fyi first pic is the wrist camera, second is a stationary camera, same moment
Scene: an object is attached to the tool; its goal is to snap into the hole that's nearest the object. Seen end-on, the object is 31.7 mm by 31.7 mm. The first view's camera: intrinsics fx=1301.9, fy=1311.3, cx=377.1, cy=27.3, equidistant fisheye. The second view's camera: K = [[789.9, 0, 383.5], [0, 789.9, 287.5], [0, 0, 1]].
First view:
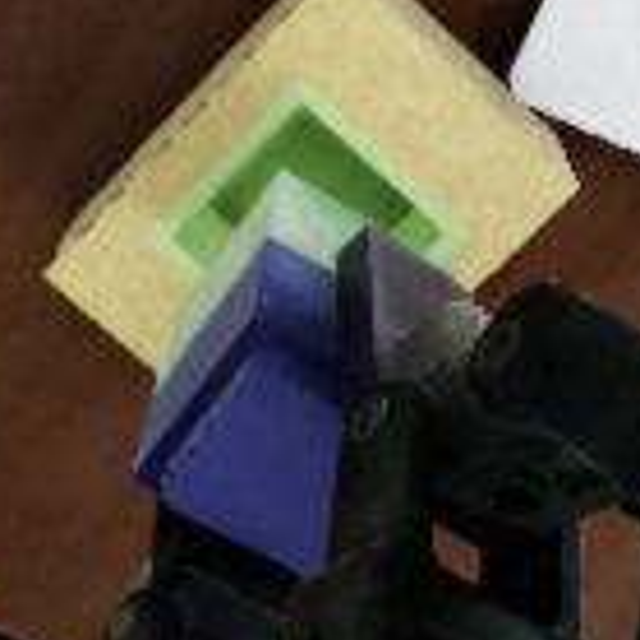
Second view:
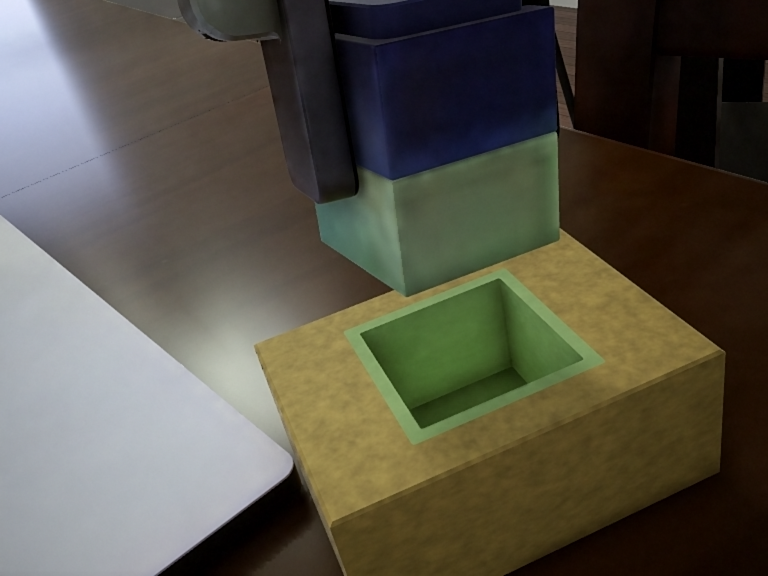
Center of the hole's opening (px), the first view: [307, 236]
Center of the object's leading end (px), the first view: [313, 295]
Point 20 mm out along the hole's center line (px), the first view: [301, 283]
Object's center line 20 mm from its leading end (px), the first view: [306, 372]
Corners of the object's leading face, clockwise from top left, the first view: [280, 165], [459, 272], [344, 411], [173, 316]
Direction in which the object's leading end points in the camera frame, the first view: [0.01, -0.35, 0.94]
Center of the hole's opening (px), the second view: [464, 345]
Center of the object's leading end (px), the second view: [435, 241]
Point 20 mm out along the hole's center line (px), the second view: [448, 261]
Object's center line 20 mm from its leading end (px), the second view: [424, 134]
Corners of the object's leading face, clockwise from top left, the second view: [320, 241], [457, 196], [561, 241], [406, 299]
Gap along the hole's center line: 24.0 mm
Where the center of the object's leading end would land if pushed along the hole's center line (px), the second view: [455, 343]
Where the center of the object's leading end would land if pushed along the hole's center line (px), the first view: [319, 238]
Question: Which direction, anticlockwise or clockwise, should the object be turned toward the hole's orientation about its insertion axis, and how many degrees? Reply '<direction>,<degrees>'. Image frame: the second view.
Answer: clockwise,10
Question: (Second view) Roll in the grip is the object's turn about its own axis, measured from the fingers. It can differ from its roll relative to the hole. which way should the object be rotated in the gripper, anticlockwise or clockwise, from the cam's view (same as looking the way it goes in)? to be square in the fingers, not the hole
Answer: clockwise
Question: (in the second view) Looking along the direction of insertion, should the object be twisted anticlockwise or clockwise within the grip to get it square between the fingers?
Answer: clockwise
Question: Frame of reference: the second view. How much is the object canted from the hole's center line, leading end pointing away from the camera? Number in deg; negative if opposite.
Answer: -7
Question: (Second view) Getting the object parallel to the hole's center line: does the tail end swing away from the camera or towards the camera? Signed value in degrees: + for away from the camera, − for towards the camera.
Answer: -7
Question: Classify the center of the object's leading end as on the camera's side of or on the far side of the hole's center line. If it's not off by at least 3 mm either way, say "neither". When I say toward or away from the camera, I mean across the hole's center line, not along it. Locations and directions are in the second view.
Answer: neither
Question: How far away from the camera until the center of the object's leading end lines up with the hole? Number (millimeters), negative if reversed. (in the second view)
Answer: -1.3
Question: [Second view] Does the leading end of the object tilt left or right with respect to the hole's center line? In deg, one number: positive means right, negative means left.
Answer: -5
